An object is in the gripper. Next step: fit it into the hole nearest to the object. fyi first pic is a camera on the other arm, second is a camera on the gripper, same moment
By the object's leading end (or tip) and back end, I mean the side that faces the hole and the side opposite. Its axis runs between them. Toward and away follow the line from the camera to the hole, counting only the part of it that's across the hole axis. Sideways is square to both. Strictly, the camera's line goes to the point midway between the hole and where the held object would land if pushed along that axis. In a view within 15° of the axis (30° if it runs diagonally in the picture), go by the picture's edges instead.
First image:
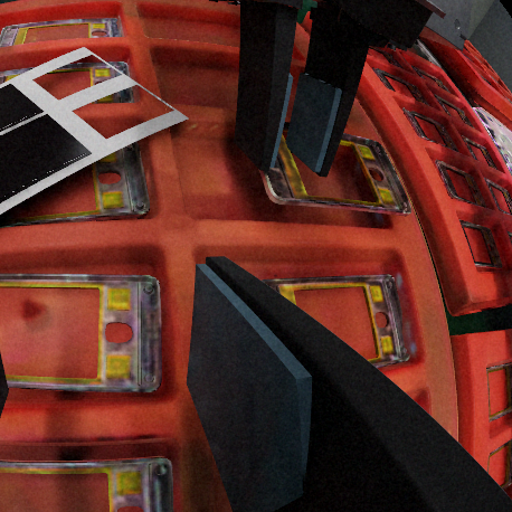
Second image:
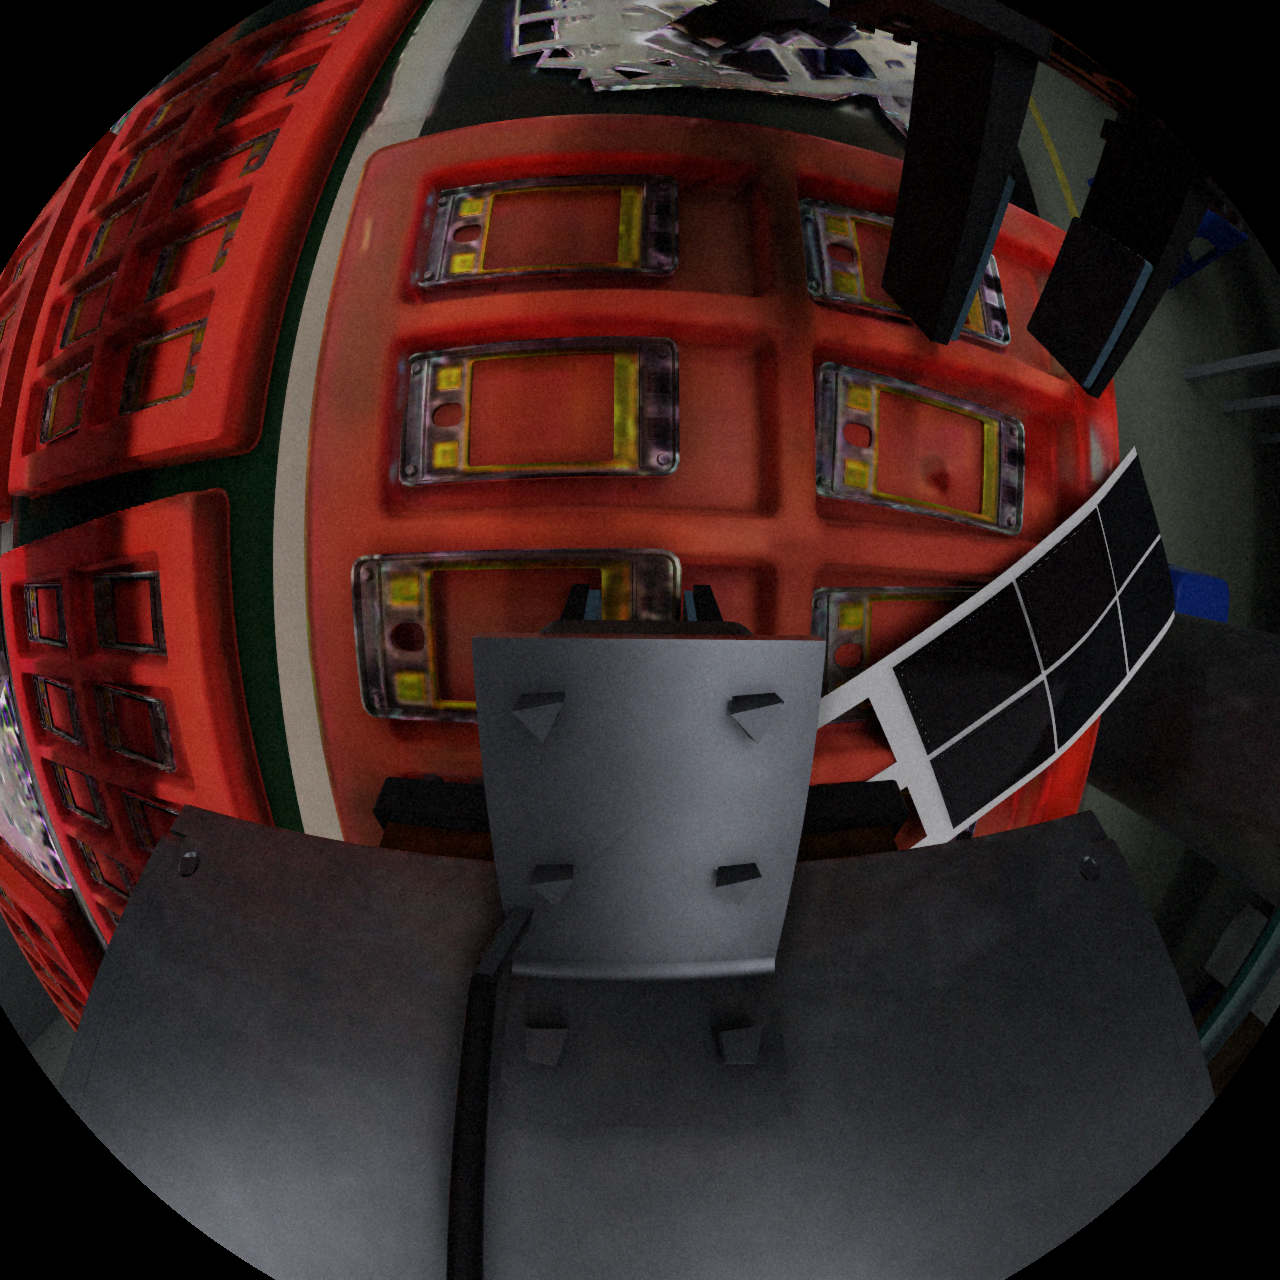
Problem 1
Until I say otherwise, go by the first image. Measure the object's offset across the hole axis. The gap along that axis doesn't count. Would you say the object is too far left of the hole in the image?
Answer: No
